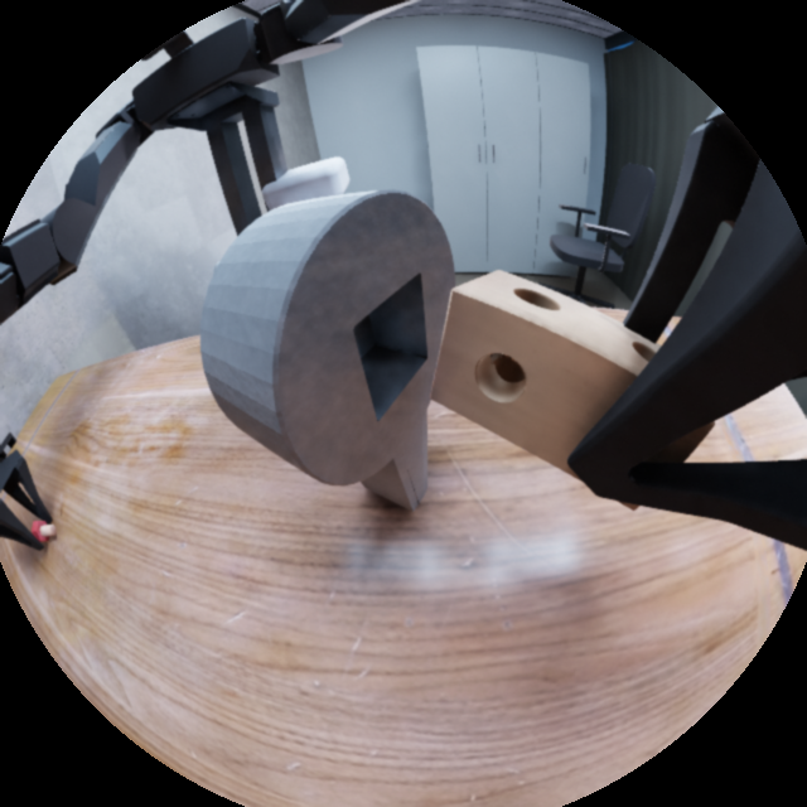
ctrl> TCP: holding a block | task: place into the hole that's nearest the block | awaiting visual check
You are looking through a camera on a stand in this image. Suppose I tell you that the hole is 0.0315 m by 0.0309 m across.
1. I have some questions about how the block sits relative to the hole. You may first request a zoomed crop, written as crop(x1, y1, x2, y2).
crop(280, 90, 720, 530)
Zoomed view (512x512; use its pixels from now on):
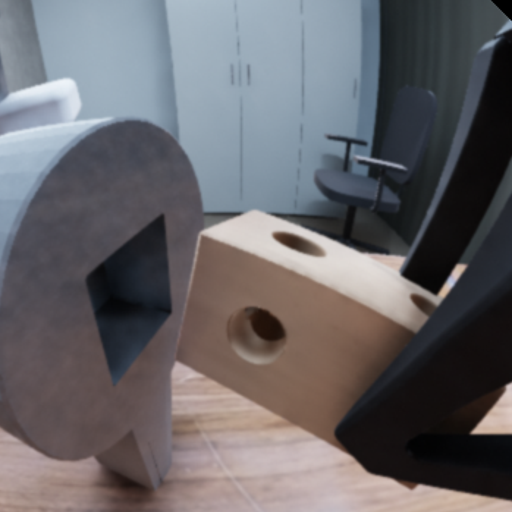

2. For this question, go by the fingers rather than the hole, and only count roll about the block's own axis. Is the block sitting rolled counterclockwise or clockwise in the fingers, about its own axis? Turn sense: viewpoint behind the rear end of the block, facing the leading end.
Clockwise

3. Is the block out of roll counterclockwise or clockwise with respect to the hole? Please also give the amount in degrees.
Clockwise, 11.4 deg

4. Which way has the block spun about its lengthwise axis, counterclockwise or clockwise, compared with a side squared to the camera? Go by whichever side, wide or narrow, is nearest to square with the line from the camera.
Counterclockwise

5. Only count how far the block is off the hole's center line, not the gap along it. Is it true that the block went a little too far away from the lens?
Yes

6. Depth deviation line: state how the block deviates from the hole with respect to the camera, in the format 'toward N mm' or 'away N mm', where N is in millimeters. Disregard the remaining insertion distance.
away 4.2 mm

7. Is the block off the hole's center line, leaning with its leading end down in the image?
No

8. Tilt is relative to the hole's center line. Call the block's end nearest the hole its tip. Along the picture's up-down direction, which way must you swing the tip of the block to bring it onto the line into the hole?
Downward

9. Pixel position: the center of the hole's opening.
[138, 298]

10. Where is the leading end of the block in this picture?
[216, 279]

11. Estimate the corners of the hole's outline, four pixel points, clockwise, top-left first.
[84, 277], [164, 212], [172, 312], [113, 387]

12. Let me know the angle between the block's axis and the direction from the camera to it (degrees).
72.4 deg

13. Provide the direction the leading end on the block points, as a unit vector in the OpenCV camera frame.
[-0.81, -0.45, 0.38]

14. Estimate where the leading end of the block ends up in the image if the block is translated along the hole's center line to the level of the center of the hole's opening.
[154, 265]

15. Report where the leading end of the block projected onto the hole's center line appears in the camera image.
[201, 315]

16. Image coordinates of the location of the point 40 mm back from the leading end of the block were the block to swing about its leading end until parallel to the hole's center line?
[388, 330]
